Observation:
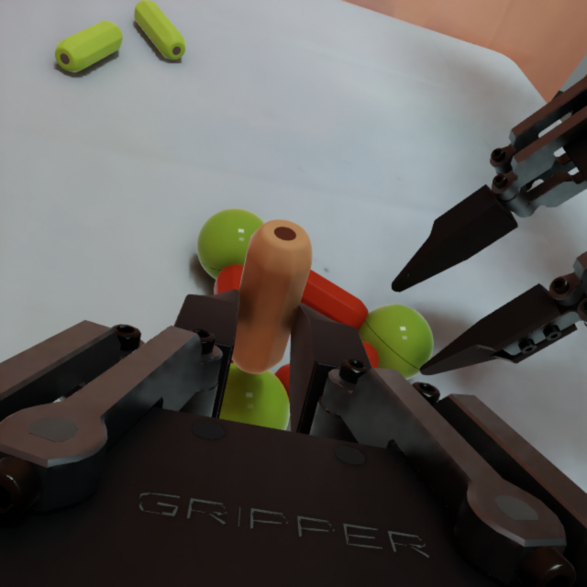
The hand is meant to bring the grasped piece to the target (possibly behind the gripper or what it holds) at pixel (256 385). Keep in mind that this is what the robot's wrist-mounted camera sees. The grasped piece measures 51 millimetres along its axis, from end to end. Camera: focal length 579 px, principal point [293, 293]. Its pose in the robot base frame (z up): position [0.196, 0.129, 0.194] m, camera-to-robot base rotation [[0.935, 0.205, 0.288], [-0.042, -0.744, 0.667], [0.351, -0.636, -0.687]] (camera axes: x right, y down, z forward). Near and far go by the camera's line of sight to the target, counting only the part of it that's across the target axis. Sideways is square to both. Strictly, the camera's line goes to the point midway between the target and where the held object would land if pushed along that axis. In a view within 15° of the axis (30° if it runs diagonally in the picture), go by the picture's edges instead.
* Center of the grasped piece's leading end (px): [252, 359]
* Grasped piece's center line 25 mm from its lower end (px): [267, 303]
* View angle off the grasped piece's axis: 42°
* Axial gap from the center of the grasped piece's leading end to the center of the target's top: 13.7 mm
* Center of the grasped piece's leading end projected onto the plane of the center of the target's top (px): [240, 382]
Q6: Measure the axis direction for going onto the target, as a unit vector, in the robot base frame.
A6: [0.00, 0.00, -1.00]
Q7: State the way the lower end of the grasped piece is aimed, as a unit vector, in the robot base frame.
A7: [0.13, -0.11, -0.99]
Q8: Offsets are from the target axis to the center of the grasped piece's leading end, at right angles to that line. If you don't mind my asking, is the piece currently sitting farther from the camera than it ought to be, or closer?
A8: closer
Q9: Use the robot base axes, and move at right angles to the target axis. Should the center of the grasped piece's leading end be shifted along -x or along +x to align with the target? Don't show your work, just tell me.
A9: +x
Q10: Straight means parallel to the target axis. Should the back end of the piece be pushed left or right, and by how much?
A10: Right, 10°
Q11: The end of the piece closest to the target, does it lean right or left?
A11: It leans right.
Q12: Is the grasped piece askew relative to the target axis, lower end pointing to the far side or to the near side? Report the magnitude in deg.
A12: 2° to the near side
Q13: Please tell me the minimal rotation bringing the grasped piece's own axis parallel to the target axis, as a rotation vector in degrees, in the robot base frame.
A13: [6, 8, 0]
